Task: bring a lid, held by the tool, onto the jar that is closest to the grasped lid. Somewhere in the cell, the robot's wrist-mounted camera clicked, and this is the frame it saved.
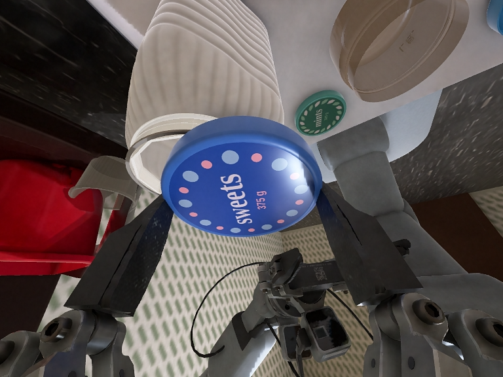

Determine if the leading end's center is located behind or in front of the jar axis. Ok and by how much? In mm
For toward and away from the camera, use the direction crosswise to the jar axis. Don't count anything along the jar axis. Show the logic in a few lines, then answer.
Leading end at [243, 186], jar at [201, 180]
Gap along the axis ≈ 10.1 mm
Pushed straight on, it lands at [242, 172]
Its miss has a component of 9.2 px toward the viewer
Scale that way ≈ 0.83 px/mm
Offset = 9.2 / 0.83 = 11.1 mm
Answer: In front, 11.1 mm

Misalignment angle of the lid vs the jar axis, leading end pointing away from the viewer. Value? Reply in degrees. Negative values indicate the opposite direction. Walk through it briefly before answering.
If it were straight, the lid would be seen about 60° from end-on
It's seen about 47° from end-on
Its back end leans 60 - 47 = 13° toward the viewer, so its leading end points away from the viewer
Answer: 13

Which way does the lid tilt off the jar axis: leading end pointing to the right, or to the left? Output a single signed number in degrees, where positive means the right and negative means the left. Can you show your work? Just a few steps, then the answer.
Leading end at [243, 186]
10 mm back along its center line: [243, 199]
If it were straight, that would be at [244, 201]
The difference has a component of 1.0 px to the left
At about 1.7 px/mm, that's 1.0 / 1.7 = 0.6 mm
Its back end leans asin(0.6 / 10) = 3° that way, so its leading end points to the right
Answer: 3

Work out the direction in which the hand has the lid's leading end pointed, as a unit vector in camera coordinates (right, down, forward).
[-0.04, -0.74, 0.67]

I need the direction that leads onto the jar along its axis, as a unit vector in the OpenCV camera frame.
[-0.06, -0.87, 0.48]

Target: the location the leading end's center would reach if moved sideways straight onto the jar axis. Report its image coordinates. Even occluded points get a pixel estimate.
[200, 193]
